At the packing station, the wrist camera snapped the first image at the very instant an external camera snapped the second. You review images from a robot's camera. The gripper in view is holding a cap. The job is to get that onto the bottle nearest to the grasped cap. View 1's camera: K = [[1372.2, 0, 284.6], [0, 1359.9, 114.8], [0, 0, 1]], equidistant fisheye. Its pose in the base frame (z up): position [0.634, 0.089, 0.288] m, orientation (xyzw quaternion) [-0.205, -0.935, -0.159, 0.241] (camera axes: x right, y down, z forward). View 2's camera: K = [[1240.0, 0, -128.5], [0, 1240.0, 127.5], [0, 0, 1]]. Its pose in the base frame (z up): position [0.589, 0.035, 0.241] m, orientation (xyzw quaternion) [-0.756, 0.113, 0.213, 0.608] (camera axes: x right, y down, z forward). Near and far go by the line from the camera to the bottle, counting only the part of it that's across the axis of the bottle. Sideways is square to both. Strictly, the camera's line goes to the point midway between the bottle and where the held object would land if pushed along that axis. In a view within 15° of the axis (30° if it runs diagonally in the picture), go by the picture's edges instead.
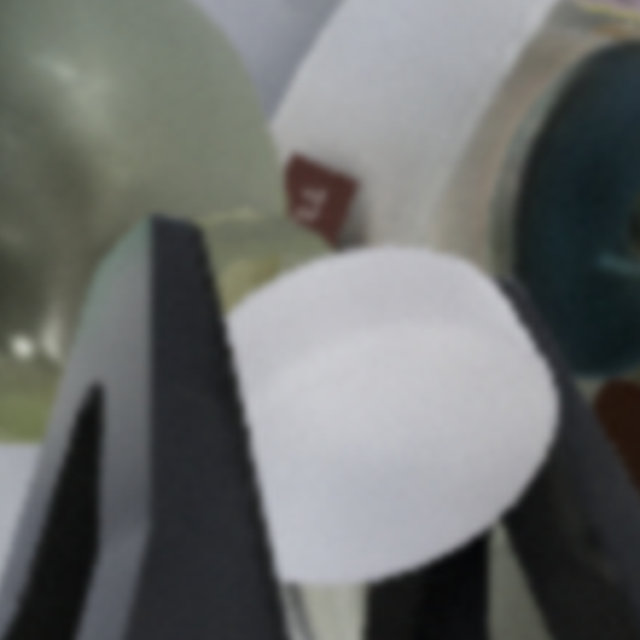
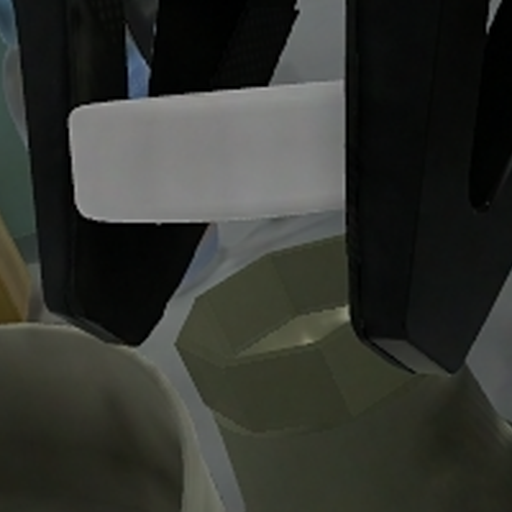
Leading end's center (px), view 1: (347,380)
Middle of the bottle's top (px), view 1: (269,360)
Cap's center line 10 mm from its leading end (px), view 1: (382,459)
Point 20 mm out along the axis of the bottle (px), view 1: (389,439)
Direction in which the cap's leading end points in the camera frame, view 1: [-0.26, -0.52, 0.81]
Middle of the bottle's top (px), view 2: (291,296)
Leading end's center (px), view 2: (232,206)
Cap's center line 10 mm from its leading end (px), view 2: (223,108)
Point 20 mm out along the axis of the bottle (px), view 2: (212,129)
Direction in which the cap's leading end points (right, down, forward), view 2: [0.10, 1.00, 0.02]
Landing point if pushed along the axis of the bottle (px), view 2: (281,309)
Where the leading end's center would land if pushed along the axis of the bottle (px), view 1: (275,334)
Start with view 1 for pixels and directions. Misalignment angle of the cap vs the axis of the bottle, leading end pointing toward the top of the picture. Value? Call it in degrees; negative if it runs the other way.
24
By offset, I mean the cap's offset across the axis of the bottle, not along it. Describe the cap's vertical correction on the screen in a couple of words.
Move it down
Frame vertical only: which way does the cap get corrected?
Toward the bottom
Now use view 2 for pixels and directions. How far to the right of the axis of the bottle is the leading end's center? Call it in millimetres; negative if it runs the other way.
-1
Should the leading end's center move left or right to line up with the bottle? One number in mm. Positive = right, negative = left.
1
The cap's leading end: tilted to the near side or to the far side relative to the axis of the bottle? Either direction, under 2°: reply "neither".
Near side
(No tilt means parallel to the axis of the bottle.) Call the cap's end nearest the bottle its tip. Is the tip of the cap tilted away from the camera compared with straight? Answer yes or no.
no
